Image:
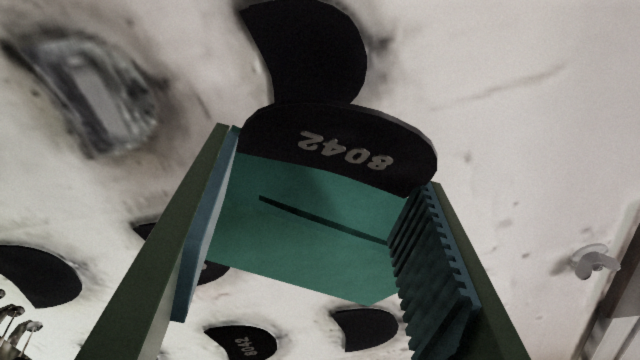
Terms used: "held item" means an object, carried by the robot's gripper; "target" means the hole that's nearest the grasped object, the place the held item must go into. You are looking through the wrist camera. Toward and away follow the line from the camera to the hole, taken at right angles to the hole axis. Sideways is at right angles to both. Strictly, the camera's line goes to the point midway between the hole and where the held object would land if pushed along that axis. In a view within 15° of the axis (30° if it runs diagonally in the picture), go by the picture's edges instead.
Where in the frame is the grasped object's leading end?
(323, 175)
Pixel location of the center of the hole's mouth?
(330, 223)
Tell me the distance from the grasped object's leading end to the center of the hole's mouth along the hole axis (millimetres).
23 mm
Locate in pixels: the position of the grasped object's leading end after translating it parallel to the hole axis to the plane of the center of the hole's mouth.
(288, 208)
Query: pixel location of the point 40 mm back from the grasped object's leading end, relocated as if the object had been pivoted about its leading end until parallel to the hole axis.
(411, 91)
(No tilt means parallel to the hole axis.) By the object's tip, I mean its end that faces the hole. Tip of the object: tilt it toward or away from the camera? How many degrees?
Toward, 19°
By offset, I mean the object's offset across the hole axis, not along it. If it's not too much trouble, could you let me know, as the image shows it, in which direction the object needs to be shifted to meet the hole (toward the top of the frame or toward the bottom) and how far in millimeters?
Toward the bottom of the frame, 13 mm
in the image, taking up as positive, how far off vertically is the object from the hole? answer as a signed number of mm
+13 mm
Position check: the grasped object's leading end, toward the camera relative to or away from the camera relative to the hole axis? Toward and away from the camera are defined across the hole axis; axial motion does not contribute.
Toward
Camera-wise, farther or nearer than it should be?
Nearer
